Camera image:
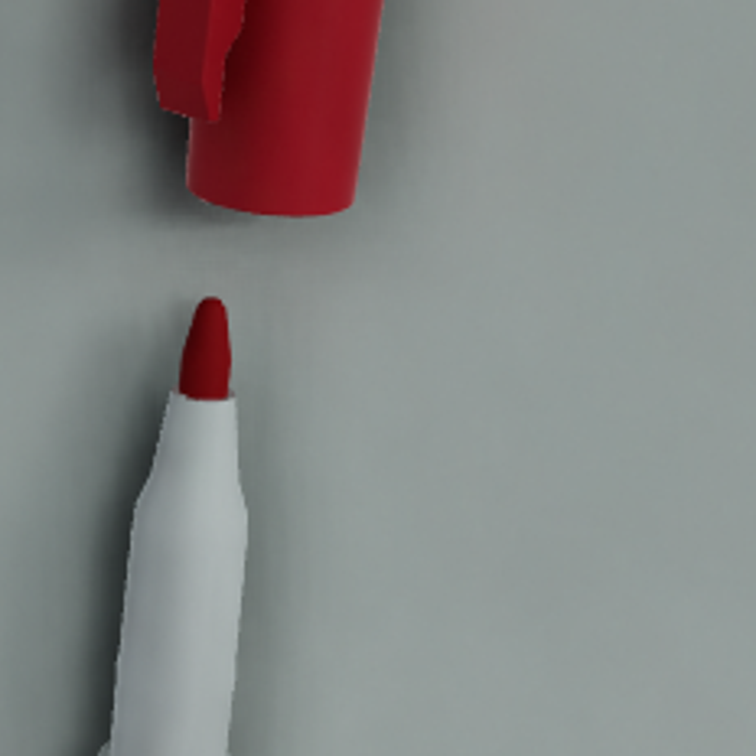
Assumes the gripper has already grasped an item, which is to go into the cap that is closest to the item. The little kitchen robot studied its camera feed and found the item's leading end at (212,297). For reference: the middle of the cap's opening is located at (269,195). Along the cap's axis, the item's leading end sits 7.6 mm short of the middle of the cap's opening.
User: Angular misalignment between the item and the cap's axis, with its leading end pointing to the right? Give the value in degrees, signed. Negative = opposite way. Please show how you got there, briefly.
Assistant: Leading end at (212,297)
30 mm back along its center line: (173,698)
If it were straight, that would be at (172,694)
The difference has a component of 1.8 px to the right
At about 13.88 px/mm, that's 1.8 / 13.88 = 0.1 mm
Its back end leans asin(0.1 / 30) = 0° that way
=> 0

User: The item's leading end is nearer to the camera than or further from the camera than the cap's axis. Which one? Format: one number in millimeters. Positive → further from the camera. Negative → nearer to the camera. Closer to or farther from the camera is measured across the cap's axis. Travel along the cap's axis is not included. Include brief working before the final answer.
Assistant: Leading end at (212,297), cap at (269,195)
Gap along the axis ≈ 7.6 mm
Pushed straight in, it lands at (223,185)
Its miss has a component of 5.5 px further from the camera
Scale that way ≈ 3.75 px/mm
Offset = 5.5 / 3.75 = 1.5 mm
=> 1.5

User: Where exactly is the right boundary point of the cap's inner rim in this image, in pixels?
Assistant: (343,202)

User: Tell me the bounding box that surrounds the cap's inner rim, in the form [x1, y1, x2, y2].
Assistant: [197, 176, 342, 214]

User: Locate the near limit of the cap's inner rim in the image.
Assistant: (268,213)

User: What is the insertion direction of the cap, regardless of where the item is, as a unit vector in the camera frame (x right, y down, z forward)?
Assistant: [0.08, -0.92, -0.39]
